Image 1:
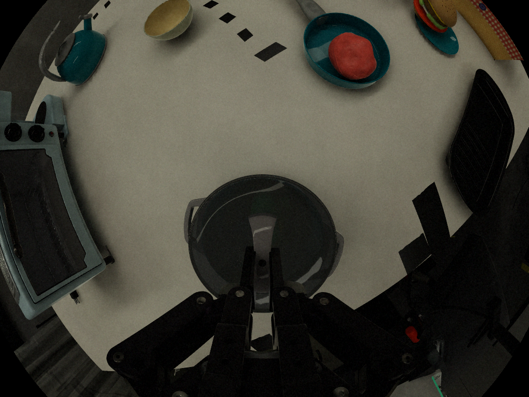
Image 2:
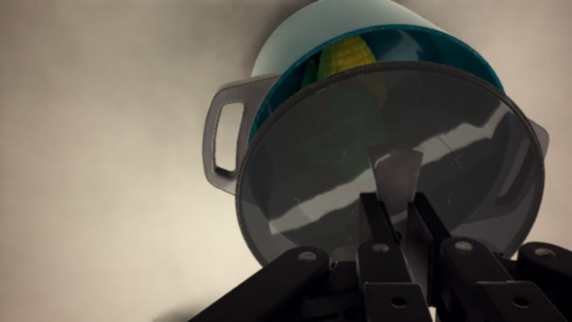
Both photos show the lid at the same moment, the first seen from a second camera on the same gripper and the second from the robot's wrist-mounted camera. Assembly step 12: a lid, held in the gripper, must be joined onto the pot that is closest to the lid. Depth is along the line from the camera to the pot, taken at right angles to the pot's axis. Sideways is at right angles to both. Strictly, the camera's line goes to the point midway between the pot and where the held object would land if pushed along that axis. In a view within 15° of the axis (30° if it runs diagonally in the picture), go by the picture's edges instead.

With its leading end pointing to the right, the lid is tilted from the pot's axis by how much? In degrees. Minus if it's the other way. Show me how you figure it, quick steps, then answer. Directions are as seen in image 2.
Leading end at (385, 203)
10 mm back along its center line: (389, 220)
If it were straight, that would be at (392, 219)
The difference has a component of 2.9 px to the left
At about 2.82 px/mm, that's 2.9 / 2.82 = 1.0 mm
Its rear end leans asin(1.0 / 10) = 6° that way, so its leading end points to the right
Final answer: 6
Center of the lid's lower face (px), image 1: (262, 251)
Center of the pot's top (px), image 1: (260, 242)
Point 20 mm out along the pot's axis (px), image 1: (257, 251)
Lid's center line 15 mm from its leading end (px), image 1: (262, 260)
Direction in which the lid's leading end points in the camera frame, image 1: [0.00, -0.14, 0.99]
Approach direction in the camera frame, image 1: [0.10, -0.16, 0.98]
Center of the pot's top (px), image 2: (380, 159)
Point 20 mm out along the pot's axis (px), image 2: (393, 184)
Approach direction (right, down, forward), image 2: [-0.08, -0.49, 0.87]
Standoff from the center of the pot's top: 27.4 mm
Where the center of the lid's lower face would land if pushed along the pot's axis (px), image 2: (368, 167)
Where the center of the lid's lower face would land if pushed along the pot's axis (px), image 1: (266, 238)
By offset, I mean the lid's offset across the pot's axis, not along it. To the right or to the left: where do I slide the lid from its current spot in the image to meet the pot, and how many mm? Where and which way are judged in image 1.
To the left, 3.9 mm
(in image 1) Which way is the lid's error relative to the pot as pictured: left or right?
Right
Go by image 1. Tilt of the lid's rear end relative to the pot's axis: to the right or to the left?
Right
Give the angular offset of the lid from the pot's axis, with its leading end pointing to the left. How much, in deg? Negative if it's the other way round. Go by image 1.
5
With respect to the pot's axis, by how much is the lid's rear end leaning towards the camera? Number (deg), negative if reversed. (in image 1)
3
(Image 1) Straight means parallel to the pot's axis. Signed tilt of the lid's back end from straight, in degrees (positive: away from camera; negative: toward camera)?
-3°
